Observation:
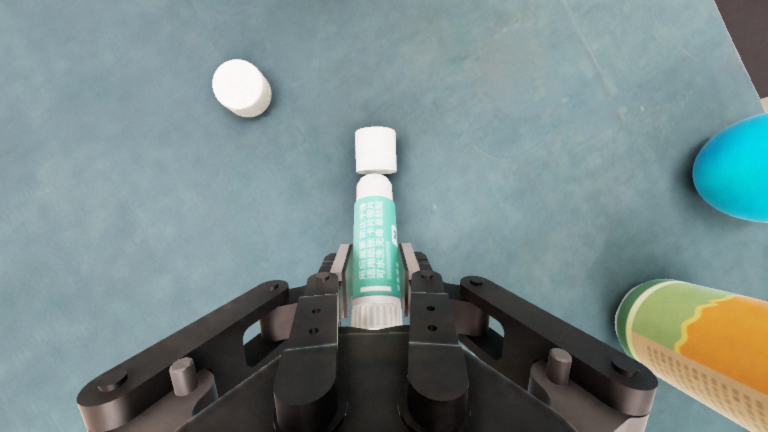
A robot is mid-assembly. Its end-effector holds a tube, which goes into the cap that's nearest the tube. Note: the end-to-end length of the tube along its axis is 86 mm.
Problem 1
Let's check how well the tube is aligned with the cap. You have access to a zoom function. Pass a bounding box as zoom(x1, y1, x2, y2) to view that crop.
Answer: zoom(290, 150, 460, 320)
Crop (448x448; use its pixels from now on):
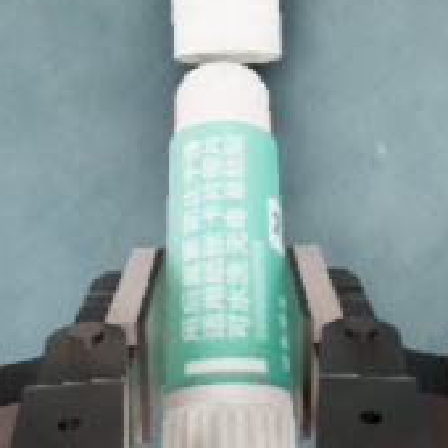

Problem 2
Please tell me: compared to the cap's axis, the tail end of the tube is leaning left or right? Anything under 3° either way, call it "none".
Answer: none

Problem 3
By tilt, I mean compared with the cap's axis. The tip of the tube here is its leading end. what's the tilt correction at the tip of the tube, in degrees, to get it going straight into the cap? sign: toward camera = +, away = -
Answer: +30°

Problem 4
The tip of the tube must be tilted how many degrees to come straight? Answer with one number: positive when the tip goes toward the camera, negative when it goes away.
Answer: +30°

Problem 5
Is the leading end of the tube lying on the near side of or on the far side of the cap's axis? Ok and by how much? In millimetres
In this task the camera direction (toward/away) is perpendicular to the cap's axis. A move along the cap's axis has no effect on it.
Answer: Hard to tell from this view: probably between 16 mm to the near side and 5 mm to the far side. A closer look or another angle would help.

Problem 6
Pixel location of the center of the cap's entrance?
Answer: [227, 58]

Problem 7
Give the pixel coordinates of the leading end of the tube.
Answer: [222, 85]

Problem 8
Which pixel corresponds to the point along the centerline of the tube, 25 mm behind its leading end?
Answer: [223, 180]

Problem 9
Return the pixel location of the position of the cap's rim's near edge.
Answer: [227, 52]

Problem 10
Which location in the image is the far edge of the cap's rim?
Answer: [227, 64]

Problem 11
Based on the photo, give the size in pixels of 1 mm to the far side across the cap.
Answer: 0.5

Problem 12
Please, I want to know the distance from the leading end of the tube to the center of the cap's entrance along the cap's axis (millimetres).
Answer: 7 mm

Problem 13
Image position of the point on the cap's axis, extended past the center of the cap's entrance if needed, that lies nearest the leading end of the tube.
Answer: [228, 86]

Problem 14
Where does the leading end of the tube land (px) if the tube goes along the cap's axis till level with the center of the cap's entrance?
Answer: [221, 57]
